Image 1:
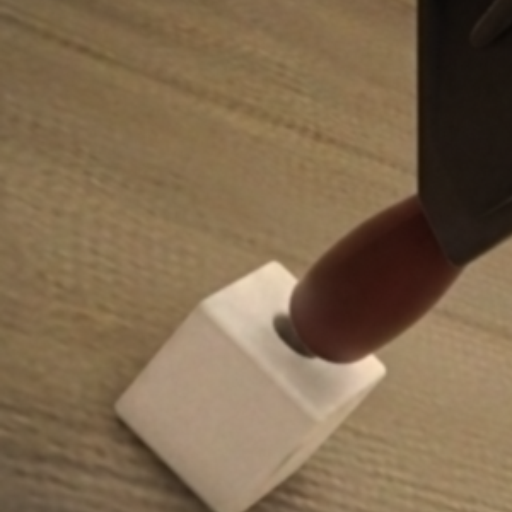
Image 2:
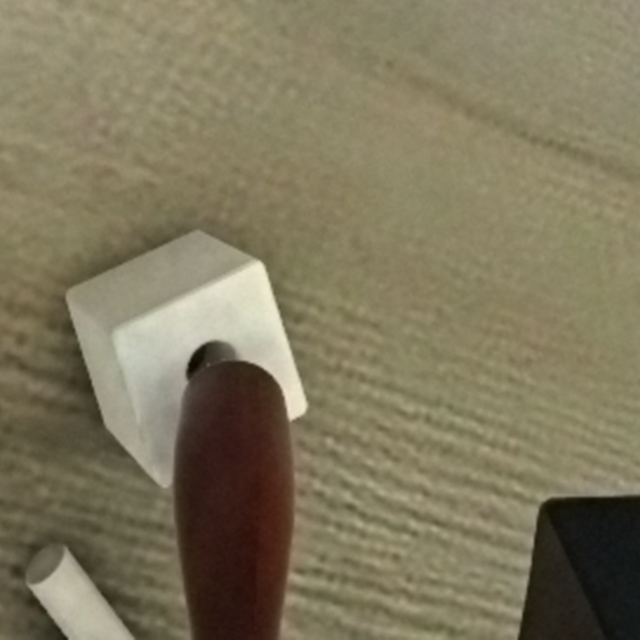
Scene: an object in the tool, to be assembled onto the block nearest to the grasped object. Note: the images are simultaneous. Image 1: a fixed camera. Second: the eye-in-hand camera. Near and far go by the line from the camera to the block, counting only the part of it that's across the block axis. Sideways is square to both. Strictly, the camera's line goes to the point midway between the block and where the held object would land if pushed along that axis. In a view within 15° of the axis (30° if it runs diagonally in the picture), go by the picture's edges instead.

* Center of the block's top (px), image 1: (299, 334)
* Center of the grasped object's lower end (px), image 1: (332, 318)
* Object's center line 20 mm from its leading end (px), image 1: (388, 273)
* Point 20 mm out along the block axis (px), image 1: (369, 256)
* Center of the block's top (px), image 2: (214, 373)
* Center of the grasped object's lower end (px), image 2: (232, 403)
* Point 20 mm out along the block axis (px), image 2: (268, 414)
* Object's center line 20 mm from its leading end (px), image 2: (237, 491)
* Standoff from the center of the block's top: 7.3 mm
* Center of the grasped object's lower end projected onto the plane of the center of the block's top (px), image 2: (214, 389)
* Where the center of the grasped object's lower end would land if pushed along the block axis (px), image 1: (307, 346)

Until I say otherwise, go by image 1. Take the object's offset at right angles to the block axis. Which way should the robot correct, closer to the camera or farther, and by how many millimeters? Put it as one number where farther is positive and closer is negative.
+1.2 mm

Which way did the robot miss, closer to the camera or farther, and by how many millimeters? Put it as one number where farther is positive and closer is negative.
-1.2 mm

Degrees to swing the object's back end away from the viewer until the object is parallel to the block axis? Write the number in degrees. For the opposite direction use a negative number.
28.3

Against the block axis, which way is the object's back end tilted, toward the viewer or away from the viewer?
Toward

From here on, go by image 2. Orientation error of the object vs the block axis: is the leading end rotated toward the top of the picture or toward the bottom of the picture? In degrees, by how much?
27.9 deg up

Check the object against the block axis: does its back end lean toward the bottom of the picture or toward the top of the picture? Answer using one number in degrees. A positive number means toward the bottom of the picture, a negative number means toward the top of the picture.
27.9
